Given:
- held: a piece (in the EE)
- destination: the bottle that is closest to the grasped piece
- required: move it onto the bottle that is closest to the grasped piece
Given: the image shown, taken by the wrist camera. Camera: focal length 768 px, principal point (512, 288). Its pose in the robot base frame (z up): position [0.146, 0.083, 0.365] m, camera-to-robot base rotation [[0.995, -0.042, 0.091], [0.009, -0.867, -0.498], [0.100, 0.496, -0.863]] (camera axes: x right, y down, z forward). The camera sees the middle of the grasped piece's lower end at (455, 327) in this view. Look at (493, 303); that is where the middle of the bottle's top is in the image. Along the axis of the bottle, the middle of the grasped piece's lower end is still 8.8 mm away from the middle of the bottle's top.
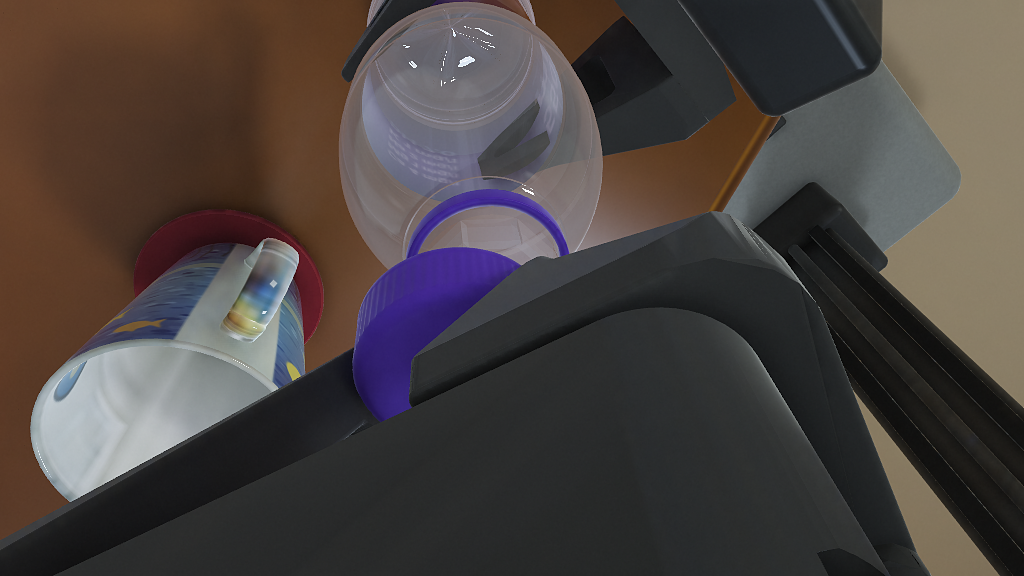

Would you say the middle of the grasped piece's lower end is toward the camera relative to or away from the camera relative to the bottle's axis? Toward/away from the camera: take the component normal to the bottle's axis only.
Toward

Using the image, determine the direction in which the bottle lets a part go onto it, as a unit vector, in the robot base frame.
[0.00, 0.00, -1.00]

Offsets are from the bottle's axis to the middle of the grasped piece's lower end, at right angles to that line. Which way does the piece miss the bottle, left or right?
left

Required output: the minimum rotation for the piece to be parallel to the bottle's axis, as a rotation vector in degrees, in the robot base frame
[-7, -1, 0]

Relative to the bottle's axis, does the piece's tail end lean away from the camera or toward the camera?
Away

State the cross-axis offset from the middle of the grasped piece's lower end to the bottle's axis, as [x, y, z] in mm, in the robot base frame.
[6.4, -1.3, 0.0]

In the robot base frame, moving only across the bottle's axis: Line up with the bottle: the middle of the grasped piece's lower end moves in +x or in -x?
+x

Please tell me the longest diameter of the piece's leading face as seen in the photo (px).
194 px

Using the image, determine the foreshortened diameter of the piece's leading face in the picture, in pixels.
150 px

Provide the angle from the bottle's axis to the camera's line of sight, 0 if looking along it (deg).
31°

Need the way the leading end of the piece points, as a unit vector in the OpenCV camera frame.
[-0.12, -0.59, 0.80]

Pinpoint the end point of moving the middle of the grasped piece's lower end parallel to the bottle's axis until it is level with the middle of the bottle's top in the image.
(453, 298)

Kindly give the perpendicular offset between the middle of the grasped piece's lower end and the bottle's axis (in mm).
6.5 mm
